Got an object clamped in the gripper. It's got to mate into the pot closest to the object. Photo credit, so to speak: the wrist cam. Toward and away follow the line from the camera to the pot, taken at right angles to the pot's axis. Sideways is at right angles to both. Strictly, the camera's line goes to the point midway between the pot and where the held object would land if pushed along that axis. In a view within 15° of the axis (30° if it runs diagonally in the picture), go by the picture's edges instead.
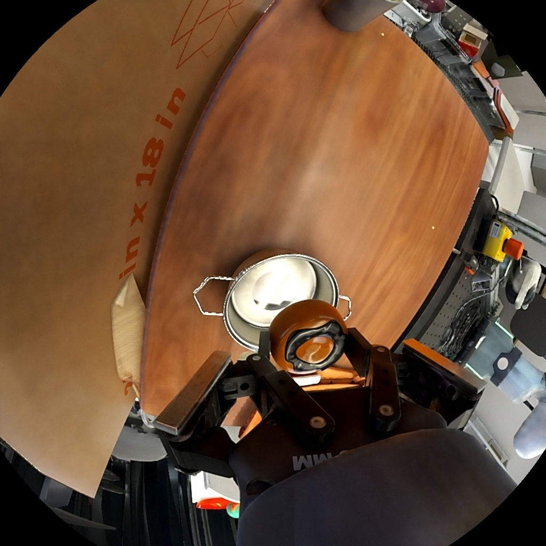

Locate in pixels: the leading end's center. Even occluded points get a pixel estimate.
(303, 329)
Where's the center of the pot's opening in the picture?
(284, 311)
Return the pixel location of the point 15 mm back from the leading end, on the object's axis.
(309, 341)
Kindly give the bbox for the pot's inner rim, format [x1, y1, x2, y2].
[224, 256, 337, 352]
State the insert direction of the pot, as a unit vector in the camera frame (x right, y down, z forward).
[-0.22, -0.44, 0.87]
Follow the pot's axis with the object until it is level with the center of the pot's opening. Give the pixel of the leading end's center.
(297, 317)
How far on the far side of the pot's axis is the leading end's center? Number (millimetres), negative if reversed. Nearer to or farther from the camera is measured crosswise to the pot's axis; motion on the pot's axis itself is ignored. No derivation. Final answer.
13
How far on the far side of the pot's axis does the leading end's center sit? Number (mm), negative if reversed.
13
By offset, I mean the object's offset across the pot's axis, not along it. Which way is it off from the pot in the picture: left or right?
Right
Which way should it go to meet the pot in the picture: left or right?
Left
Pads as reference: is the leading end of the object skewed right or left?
left
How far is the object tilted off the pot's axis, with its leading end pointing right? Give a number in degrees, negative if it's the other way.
1
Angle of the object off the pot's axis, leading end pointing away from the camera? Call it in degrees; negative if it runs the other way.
3
